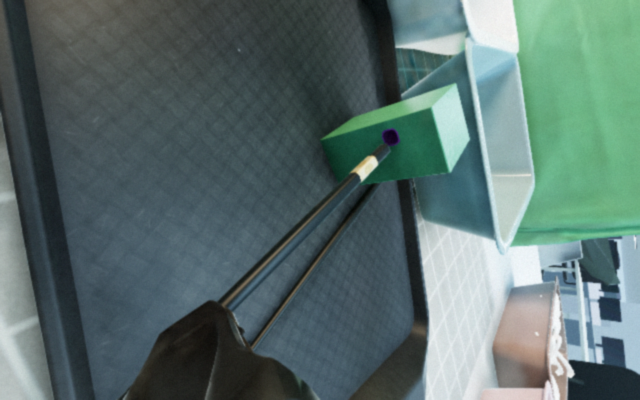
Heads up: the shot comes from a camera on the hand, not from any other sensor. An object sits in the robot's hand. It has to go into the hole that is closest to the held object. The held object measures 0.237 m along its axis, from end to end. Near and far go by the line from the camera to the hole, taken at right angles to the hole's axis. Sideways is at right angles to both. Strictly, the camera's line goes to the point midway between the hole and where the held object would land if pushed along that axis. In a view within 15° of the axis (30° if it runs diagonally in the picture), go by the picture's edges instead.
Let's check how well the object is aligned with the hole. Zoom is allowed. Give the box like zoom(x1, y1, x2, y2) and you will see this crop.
zoom(340, 90, 440, 190)
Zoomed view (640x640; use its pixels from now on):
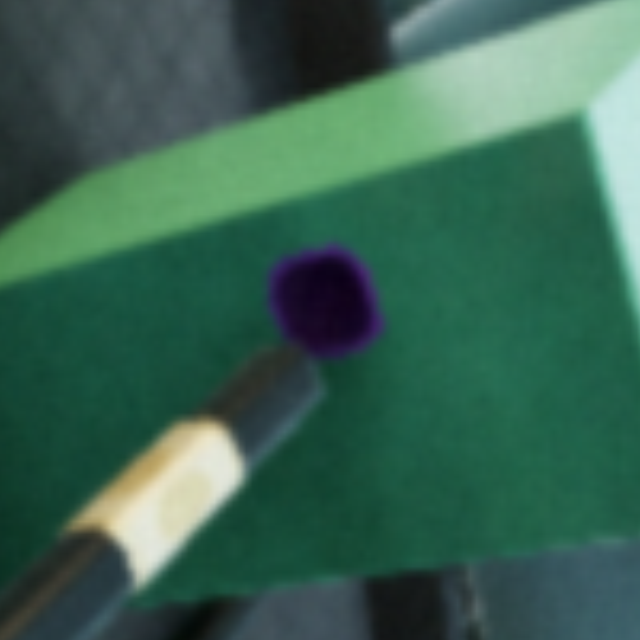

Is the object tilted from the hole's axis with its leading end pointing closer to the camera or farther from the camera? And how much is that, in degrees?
closer, 5°

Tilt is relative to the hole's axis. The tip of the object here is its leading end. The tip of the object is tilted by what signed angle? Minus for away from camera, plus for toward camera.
+5°

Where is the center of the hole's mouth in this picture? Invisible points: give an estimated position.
(323, 304)

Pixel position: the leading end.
(288, 374)

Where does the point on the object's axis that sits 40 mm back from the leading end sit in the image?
(79, 580)

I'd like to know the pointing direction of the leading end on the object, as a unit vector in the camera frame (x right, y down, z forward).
[0.59, -0.56, 0.58]

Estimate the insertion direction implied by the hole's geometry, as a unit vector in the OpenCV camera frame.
[0.56, -0.51, 0.66]

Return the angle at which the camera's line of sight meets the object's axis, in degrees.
38°

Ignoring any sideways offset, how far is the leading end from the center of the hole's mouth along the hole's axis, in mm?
14.5 mm

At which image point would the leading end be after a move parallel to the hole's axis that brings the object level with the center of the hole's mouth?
(344, 320)

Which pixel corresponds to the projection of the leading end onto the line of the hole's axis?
(266, 356)

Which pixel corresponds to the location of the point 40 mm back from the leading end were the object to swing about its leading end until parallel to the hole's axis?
(99, 556)
